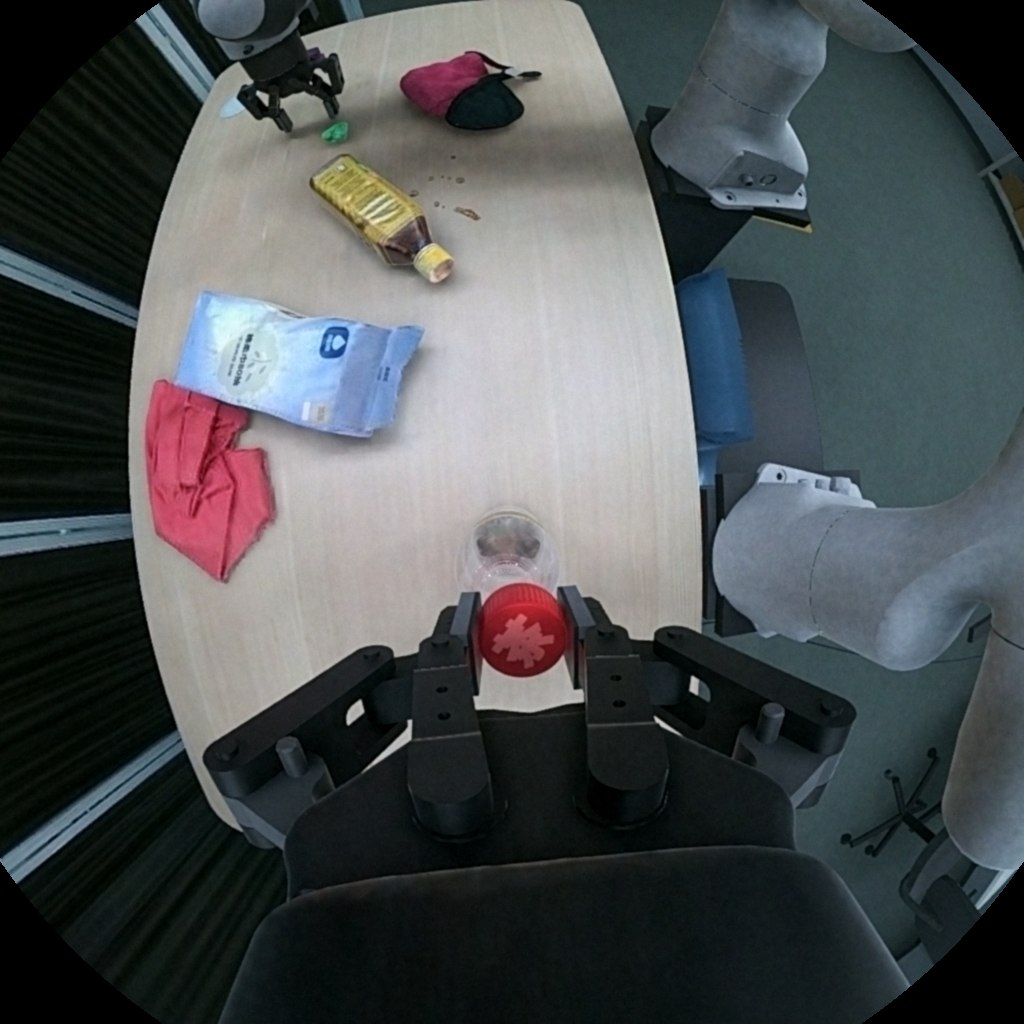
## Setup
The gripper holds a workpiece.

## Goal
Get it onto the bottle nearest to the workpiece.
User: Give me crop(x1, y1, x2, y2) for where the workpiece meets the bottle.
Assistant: crop(430, 540, 570, 680)
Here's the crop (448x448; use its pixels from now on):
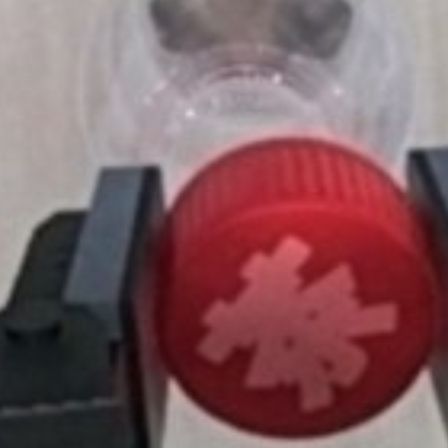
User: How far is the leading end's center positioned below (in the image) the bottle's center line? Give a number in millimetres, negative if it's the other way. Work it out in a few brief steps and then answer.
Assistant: Leading end at [290, 258], bottle at [245, 186]
Gap along the axis ≈ 29.0 mm
Pushed straight on, it lands at [286, 190]
Its miss has a component of 4.2 px down in the image
Scale that way ≈ 7.37 px/mm
Offset = 4.2 / 7.37 = 0.6 mm
Answer: 0.6
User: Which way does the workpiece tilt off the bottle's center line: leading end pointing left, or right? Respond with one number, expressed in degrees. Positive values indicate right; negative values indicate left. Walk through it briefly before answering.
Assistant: Leading end at [290, 258]
10 mm back along its center line: [294, 301]
If it were straight, that would be at [292, 287]
The difference has a component of 2.1 px right
At about 9.73 px/mm, that's 2.1 / 9.73 = 0.2 mm
Its tail end leans asin(0.2 / 10) = 1° that way, so its leading end points left
Answer: -1
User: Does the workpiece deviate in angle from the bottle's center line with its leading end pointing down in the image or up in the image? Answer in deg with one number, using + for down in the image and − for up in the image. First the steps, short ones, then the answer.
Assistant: Leading end at [290, 258]
10 mm back along its center line: [294, 301]
If it were straight, that would be at [292, 287]
The difference has a component of 13.6 px down in the image
At about 9.06 px/mm, that's 13.6 / 9.06 = 1.5 mm
Its tail end leans asin(1.5 / 10) = 9° that way, so its leading end points up in the image
Answer: -9
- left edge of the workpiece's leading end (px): [157, 259]
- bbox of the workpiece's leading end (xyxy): [157, 134, 423, 371]
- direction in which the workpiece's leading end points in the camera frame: [-0.02, -0.20, 0.98]
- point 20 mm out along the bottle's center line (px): [243, 230]
